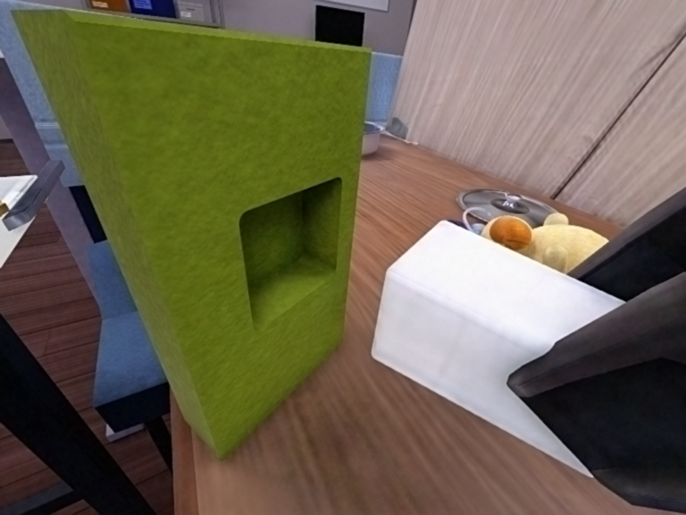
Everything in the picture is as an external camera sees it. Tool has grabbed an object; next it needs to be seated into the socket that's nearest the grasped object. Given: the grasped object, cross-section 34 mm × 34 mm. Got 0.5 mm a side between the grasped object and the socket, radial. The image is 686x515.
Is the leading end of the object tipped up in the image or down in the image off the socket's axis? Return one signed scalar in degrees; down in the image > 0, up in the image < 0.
-1
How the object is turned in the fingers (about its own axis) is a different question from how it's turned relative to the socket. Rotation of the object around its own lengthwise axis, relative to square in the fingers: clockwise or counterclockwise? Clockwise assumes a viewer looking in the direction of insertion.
counterclockwise
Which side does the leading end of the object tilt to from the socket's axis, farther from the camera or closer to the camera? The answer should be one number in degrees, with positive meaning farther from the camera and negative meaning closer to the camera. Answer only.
0
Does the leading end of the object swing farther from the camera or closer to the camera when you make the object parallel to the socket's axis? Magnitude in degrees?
0°
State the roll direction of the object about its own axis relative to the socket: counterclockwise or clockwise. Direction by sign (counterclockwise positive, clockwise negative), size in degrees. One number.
+2
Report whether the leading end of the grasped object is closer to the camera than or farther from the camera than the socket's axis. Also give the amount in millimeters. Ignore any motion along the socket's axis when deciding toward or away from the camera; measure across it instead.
farther, 21.9 mm
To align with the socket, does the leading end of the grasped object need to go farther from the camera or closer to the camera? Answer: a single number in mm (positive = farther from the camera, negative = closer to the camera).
-21.9
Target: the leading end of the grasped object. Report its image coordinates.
(405, 286)
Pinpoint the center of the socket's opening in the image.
(299, 252)
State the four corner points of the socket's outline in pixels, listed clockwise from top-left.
(237, 214), (342, 175), (335, 274), (254, 333)
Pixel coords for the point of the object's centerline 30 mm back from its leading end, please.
(510, 338)
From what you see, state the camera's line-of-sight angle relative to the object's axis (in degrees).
75°
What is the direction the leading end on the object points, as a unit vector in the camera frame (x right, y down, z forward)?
[-0.79, -0.40, 0.47]
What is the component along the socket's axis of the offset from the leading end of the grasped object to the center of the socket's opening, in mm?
24.4 mm
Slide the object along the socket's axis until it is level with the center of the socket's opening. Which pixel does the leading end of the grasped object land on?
(340, 255)
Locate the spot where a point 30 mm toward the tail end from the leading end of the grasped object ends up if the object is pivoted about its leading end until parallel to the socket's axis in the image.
(511, 337)
